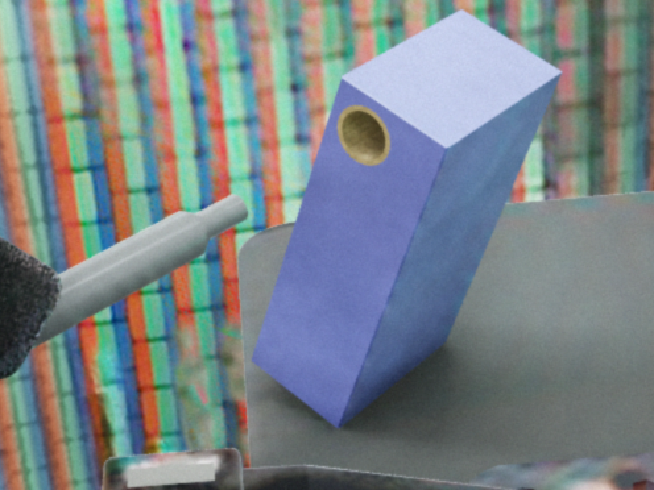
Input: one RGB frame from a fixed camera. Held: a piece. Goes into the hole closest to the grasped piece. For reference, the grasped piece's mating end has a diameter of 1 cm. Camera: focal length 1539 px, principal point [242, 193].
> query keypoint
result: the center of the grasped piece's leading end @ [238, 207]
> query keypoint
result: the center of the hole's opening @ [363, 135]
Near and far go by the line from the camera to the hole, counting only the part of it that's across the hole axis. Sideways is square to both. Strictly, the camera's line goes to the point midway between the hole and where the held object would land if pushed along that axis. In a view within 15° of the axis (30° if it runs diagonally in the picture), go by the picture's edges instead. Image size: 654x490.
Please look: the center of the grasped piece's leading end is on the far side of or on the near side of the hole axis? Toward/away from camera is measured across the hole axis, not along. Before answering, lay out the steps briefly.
Leading end at [238, 207], hole at [363, 135]
Gap along the axis ≈ 32.7 mm
Pushed straight in, it lands at [333, 149]
Its miss has a component of 33.1 px to the far side
Scale that way ≈ 3.34 px/mm
Offset = 33.1 / 3.34 = 9.9 mm
Answer: Far side

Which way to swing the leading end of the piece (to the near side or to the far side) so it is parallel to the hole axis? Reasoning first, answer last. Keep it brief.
Leading end at [238, 207]
30 mm back along its center line: [123, 269]
If it were straight, that would be at [138, 268]
The difference has a component of 14.8 px to the far side
At about 3.12 px/mm, that's 14.8 / 3.12 = 4.7 mm
Its back end leans asin(4.7 / 30) = 9° that way, so its leading end points to the near side
Answer: Far side
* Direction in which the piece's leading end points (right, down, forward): [0.74, -0.40, 0.54]
